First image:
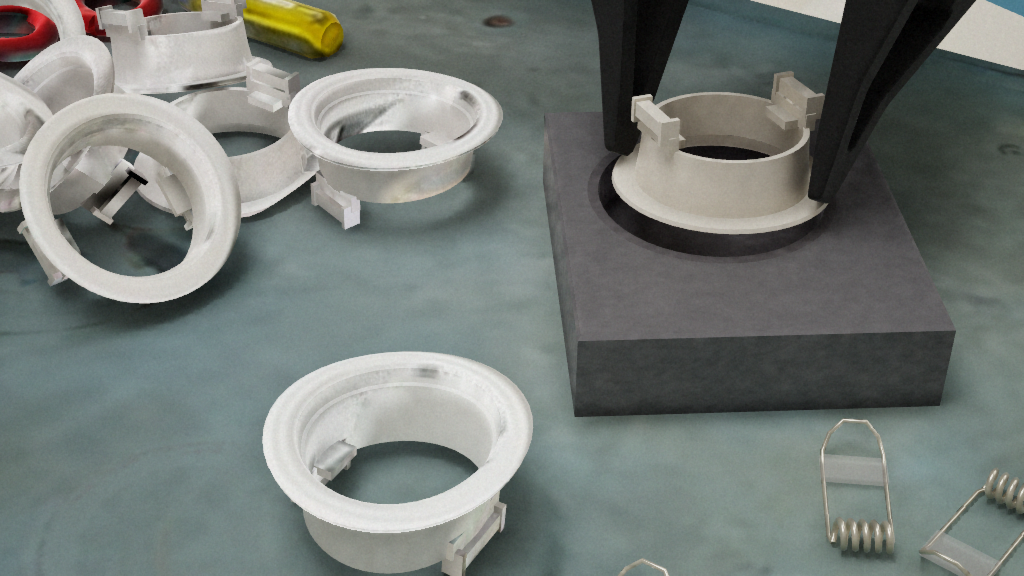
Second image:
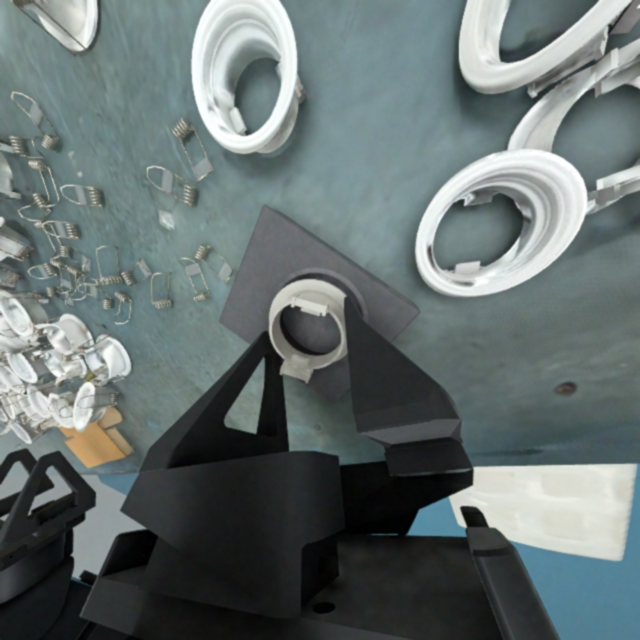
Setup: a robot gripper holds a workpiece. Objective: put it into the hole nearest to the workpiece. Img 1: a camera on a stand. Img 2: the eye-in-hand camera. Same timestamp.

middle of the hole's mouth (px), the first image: (710, 192)
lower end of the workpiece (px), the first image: (721, 183)
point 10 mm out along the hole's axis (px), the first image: (713, 162)
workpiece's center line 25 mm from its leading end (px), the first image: (728, 102)
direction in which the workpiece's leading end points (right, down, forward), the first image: [-0.01, 0.86, 0.52]
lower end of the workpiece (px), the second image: (312, 324)
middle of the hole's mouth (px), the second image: (315, 320)
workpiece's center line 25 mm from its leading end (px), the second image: (301, 342)
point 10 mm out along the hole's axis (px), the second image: (311, 325)
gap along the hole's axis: 3 mm
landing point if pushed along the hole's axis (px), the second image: (313, 323)
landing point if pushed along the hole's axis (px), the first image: (720, 192)
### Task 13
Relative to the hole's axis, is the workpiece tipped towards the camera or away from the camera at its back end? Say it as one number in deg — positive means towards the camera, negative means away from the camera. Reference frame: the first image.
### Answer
-5
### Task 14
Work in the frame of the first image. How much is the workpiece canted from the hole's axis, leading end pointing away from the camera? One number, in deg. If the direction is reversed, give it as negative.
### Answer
-5
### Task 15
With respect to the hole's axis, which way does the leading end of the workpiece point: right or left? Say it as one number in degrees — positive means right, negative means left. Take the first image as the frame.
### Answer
+1
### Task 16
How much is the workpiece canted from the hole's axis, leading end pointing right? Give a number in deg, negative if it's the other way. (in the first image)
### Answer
+1
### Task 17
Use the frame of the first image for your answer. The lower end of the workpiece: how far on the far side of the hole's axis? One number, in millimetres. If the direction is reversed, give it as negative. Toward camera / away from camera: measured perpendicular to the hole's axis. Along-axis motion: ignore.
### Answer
+1
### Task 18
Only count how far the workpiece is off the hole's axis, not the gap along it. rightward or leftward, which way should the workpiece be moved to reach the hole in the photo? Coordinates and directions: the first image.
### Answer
leftward
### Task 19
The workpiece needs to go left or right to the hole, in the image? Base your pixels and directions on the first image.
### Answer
Left
